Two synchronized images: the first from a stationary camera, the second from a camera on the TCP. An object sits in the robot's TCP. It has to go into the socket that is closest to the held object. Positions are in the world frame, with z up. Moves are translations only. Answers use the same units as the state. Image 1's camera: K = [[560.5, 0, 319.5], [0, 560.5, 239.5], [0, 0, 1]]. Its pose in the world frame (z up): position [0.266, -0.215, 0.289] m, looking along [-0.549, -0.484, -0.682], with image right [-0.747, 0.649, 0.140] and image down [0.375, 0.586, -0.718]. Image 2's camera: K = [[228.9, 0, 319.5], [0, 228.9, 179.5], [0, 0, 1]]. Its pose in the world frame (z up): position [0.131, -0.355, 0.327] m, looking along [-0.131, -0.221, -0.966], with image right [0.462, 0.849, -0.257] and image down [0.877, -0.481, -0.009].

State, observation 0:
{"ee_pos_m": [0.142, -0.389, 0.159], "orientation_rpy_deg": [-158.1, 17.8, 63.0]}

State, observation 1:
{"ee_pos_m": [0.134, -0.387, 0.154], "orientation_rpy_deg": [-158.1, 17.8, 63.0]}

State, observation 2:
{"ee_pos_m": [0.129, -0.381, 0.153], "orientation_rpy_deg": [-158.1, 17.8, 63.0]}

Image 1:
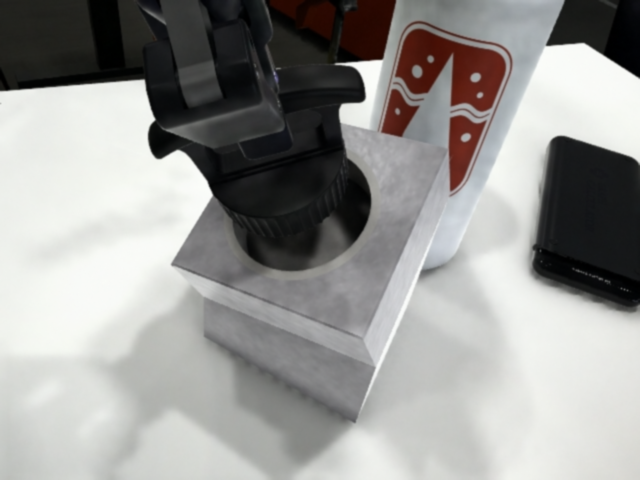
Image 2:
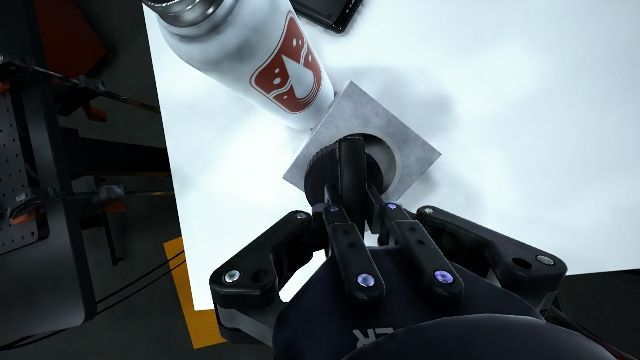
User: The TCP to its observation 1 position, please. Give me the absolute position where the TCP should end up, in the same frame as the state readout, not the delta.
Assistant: [0.134, -0.387, 0.154]
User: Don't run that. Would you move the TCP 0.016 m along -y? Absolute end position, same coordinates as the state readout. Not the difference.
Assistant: [0.129, -0.397, 0.153]
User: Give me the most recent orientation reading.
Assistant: [-158.1, 17.8, 63.0]
